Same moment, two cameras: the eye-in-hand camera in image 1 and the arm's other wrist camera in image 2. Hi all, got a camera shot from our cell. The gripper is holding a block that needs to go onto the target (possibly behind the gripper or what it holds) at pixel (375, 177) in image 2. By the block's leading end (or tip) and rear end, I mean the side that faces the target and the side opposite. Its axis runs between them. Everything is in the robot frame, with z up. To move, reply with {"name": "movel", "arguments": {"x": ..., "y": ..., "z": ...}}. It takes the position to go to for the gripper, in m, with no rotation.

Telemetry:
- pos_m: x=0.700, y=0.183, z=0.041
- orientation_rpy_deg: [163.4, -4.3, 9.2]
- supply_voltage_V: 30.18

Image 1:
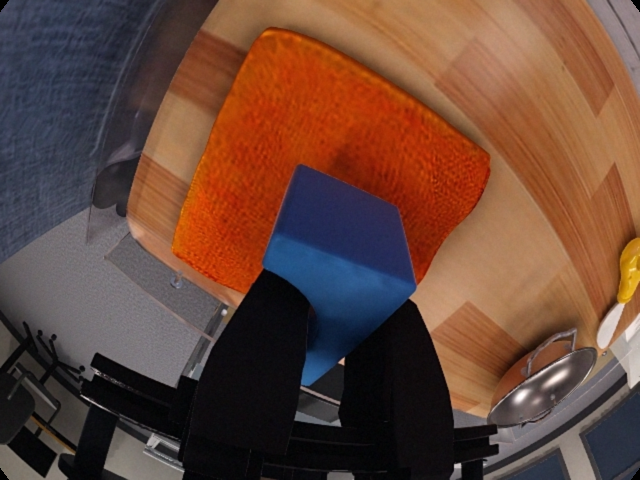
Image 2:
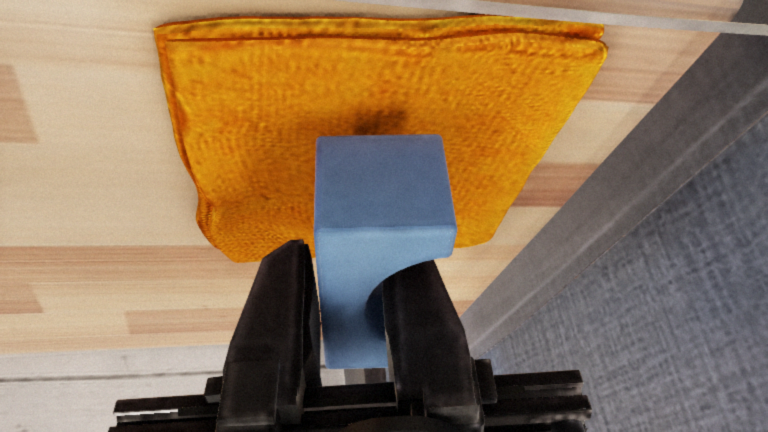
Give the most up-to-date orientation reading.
[163.4, -4.3, 9.2]
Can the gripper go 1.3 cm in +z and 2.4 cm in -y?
{"name": "movel", "arguments": {"x": 0.700, "y": 0.159, "z": 0.054}}
